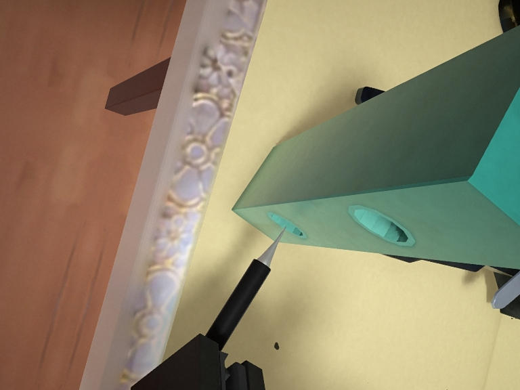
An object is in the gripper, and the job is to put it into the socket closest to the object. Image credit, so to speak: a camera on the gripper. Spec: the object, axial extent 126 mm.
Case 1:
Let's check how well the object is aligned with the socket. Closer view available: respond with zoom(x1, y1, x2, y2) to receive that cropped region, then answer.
zoom(210, 170, 340, 300)
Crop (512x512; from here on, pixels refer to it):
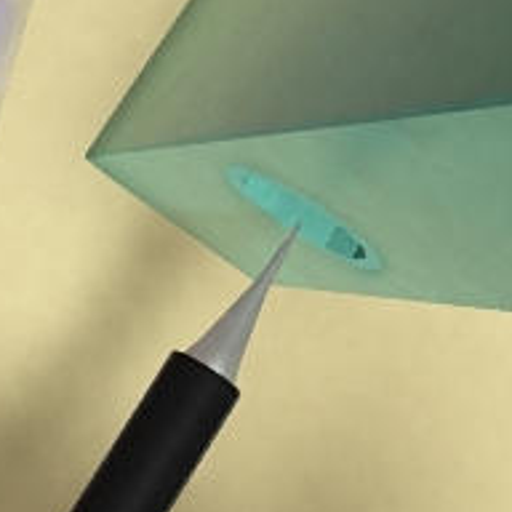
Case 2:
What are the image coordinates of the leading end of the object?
(301, 220)
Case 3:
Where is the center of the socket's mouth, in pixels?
(302, 218)
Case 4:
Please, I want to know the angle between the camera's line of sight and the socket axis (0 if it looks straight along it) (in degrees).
78°
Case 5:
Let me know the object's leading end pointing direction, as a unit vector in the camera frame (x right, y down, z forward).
[0.53, -0.81, 0.23]
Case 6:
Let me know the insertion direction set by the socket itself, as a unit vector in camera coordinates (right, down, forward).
[0.54, -0.81, 0.23]
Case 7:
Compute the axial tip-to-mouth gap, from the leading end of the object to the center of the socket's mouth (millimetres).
0.8 mm
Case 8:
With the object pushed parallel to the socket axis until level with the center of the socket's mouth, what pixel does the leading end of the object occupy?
(307, 211)
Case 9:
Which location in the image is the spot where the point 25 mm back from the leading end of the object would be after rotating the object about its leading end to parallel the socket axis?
(129, 492)
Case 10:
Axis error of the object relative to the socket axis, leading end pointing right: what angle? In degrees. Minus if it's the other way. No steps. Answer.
0
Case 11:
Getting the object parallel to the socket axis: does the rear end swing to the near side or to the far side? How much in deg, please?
0°
